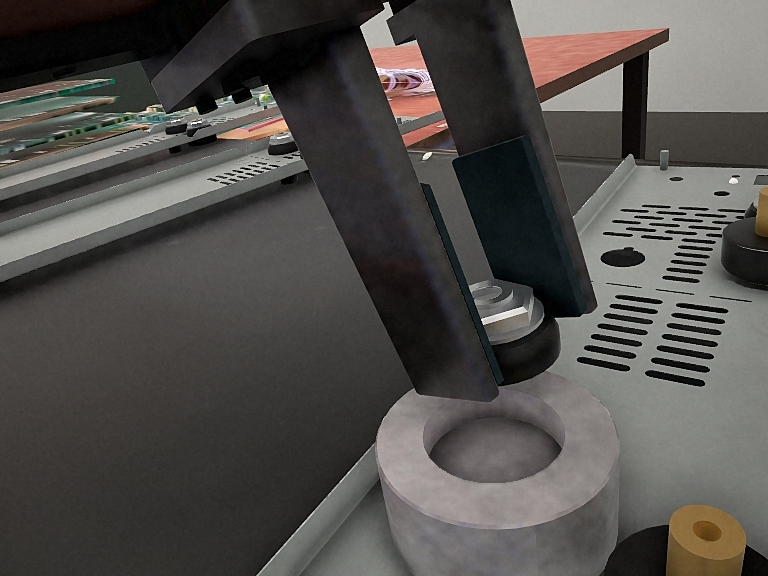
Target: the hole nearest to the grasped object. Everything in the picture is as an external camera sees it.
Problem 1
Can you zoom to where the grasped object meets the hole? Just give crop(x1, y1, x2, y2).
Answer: crop(340, 220, 630, 510)
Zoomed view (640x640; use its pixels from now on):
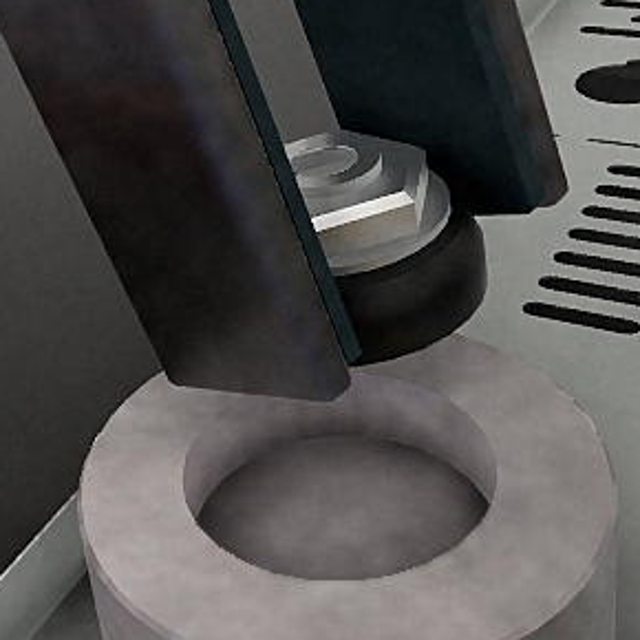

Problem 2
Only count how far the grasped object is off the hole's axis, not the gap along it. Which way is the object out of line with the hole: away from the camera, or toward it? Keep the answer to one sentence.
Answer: It is out of line away from the camera.

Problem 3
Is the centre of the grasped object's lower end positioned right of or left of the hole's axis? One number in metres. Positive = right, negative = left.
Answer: 0.0024

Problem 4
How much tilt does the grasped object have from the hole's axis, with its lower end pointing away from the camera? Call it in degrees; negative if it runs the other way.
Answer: -1

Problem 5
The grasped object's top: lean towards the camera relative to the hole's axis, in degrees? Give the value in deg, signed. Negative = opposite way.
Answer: -1

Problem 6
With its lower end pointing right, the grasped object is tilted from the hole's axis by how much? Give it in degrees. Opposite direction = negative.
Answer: 3

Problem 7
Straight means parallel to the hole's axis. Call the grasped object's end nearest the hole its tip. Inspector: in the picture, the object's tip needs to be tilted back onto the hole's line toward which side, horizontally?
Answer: Left

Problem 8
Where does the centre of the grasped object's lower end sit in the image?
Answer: (343, 285)

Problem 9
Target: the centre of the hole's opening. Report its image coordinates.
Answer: (336, 466)

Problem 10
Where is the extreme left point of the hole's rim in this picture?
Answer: (182, 474)

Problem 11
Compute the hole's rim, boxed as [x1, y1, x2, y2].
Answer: [181, 373, 496, 581]

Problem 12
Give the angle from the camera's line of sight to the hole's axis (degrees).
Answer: 50 deg

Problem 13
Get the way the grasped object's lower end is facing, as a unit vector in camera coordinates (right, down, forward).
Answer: [0.21, 0.89, 0.41]

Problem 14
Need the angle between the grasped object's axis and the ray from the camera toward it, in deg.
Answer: 58 deg

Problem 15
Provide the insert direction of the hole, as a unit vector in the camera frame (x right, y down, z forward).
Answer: [0.15, 0.88, 0.44]

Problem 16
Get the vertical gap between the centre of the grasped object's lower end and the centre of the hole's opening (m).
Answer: 0.0143 m

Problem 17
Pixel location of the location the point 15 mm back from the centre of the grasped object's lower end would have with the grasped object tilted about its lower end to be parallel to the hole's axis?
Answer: (332, 161)

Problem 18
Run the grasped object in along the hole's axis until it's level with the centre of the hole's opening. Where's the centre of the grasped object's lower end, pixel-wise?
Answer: (352, 394)

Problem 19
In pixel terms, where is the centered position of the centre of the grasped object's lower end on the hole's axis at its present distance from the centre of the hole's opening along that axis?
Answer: (325, 353)
